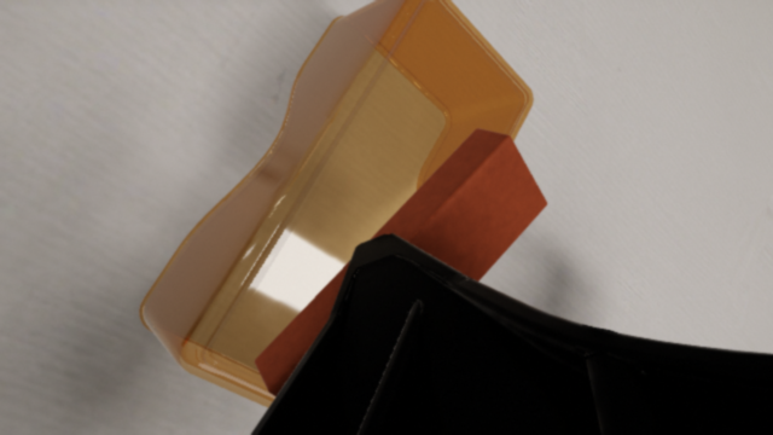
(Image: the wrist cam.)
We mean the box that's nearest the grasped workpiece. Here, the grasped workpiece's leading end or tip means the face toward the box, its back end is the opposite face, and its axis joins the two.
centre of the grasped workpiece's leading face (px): (397, 267)
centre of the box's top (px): (397, 204)
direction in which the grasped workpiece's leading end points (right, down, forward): [-0.49, -0.30, 0.82]
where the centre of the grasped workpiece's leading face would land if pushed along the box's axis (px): (367, 260)
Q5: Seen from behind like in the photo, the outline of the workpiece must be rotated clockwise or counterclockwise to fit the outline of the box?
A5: counterclockwise
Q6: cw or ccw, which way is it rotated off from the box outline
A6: cw
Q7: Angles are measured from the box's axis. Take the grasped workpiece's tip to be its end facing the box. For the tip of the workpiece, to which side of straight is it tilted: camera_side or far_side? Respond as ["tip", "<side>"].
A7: ["tip", "camera_side"]
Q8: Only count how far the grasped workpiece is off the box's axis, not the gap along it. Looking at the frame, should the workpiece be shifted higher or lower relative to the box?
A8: Higher
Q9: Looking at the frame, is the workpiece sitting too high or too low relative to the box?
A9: Too low
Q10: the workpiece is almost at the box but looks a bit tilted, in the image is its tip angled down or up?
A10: its tip is angled up.
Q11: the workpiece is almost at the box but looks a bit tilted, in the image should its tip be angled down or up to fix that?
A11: its tip should be angled down.
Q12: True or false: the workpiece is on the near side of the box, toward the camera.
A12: True
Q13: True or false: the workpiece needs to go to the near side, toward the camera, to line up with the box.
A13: False
